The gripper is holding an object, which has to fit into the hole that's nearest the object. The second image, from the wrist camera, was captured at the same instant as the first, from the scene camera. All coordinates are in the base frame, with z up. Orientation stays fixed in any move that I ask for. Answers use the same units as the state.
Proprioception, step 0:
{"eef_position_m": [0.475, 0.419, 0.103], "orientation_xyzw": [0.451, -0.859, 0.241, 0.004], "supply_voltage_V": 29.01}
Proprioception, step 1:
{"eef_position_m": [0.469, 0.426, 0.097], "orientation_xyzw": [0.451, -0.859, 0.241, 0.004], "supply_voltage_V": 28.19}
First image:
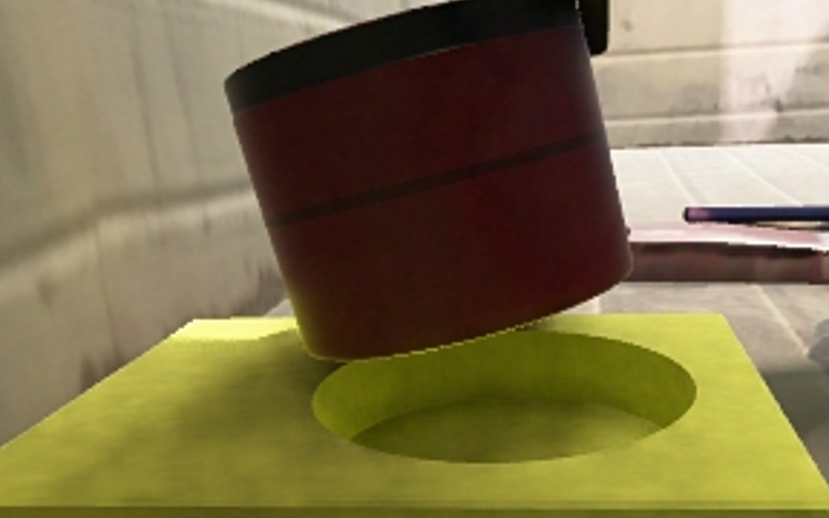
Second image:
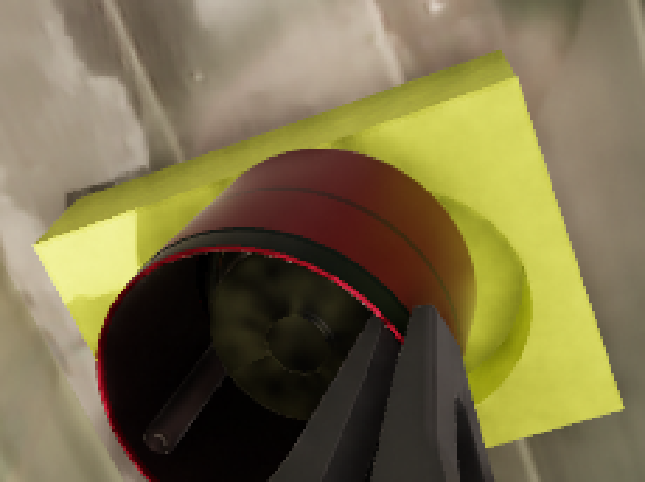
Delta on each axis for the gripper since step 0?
[-0.006, 0.007, -0.006]
